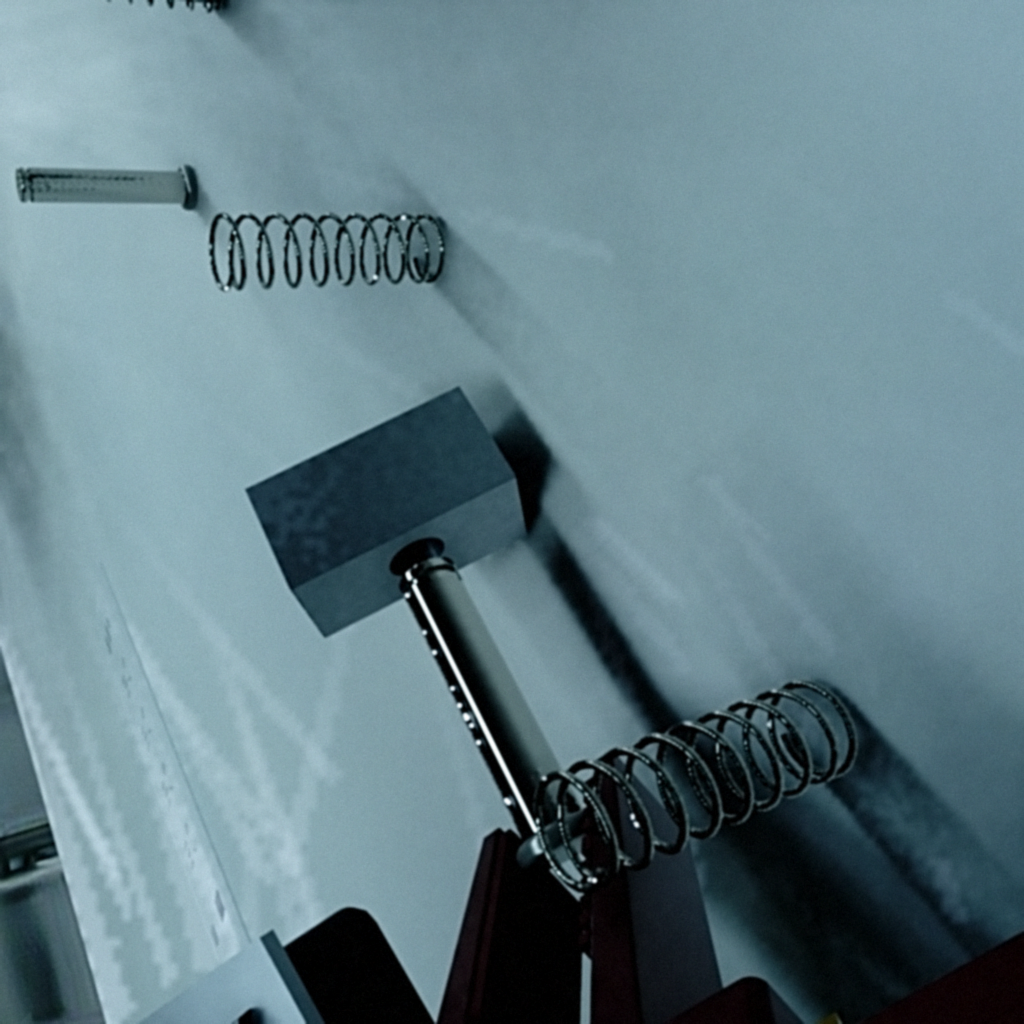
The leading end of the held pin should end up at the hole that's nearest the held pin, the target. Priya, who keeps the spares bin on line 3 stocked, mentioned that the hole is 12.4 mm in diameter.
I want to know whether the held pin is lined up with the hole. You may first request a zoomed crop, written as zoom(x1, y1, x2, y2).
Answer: zoom(220, 490, 570, 840)
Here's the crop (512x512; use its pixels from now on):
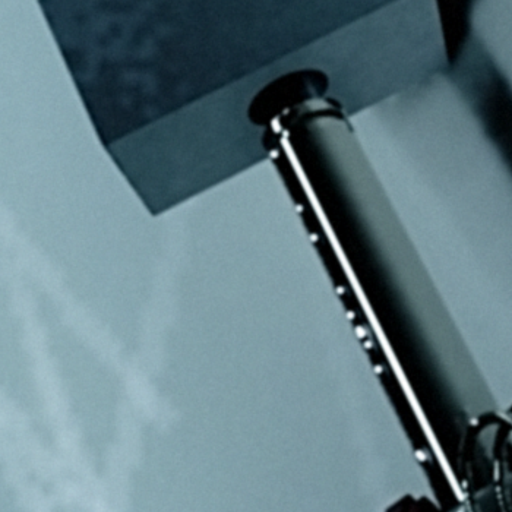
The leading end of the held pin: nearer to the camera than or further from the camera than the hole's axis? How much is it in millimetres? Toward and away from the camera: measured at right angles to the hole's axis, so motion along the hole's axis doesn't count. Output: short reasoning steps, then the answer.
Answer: Leading end at (301, 123), hole at (288, 98)
Gap along the axis ≈ 7.5 mm
Pushed straight in, it lands at (278, 81)
Its miss has a component of 19.3 px nearer to the camera
Scale that way ≈ 3.54 px/mm
Offset = 19.3 / 3.54 = 5.5 mm
=> nearer, 5.5 mm
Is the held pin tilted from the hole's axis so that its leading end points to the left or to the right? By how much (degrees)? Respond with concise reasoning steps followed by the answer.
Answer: Leading end at (301, 123)
50 mm back along its center line: (469, 455)
If it were straight, that would be at (476, 451)
The difference has a component of 8.0 px to the left
At about 8.47 px/mm, that's 8.0 / 8.47 = 0.9 mm
Its tail end leans asin(0.9 / 50) = 1° that way, so its leading end points to the right
=> right, 1°
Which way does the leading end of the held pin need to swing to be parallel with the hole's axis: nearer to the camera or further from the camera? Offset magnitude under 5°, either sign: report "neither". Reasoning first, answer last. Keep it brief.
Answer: If it were straight, the held pin would be seen about 62° from end-on
It's seen about 62° from end-on
Its tail end leans 62 - 62 = 0°
=> neither
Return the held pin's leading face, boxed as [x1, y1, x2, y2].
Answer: [260, 96, 340, 150]
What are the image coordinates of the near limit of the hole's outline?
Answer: (278, 78)
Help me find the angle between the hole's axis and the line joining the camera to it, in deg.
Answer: 61°
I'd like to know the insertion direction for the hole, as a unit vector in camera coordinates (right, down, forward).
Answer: [-0.46, -0.75, 0.48]
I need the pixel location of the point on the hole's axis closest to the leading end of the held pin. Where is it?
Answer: (310, 139)
